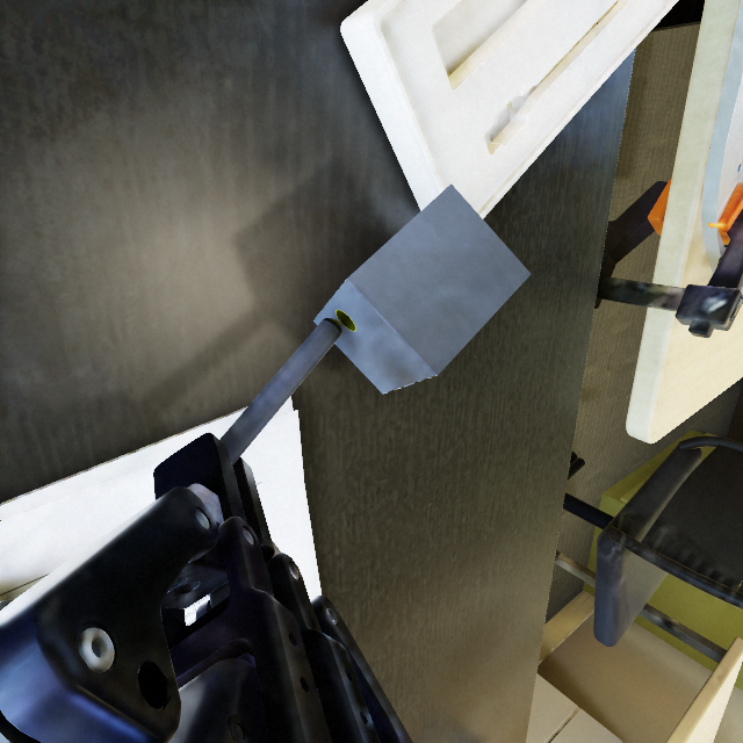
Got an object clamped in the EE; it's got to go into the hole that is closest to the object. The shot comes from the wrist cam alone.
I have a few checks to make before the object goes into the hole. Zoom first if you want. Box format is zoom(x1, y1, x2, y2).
zoom(260, 260, 380, 380)
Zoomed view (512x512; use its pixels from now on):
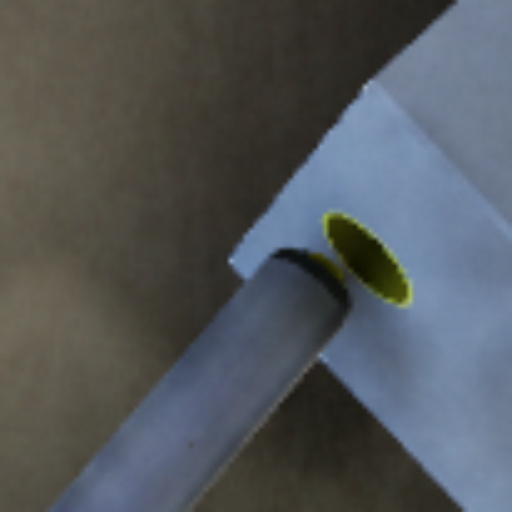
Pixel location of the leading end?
[328, 264]
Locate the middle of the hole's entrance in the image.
[367, 259]
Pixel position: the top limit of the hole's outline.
[328, 217]
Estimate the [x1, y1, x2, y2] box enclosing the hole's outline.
[326, 215, 409, 302]
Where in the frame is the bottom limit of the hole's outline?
[406, 301]
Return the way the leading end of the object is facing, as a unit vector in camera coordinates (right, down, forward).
[0.56, -0.73, 0.39]
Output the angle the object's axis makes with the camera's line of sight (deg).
65.2°
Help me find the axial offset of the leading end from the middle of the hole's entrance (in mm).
1.8 mm
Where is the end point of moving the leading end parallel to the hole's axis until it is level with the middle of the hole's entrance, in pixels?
[343, 250]
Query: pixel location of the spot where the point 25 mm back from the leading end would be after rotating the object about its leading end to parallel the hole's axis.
[113, 466]
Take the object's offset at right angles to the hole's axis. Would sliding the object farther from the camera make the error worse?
Yes
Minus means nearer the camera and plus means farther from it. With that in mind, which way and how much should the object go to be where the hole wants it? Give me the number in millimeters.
-2.7 mm
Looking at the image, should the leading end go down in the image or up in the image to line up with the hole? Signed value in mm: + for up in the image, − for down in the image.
-1.9
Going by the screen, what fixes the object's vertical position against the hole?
Bring it lower
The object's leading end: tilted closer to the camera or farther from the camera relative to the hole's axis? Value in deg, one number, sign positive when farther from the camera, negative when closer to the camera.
+5.3
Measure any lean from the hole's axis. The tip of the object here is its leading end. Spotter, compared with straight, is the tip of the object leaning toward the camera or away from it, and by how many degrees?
Away from the camera, 5.3°
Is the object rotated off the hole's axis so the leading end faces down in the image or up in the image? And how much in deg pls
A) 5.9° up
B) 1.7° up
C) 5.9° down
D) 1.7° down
A
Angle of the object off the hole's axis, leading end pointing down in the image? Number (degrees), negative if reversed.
-5.9
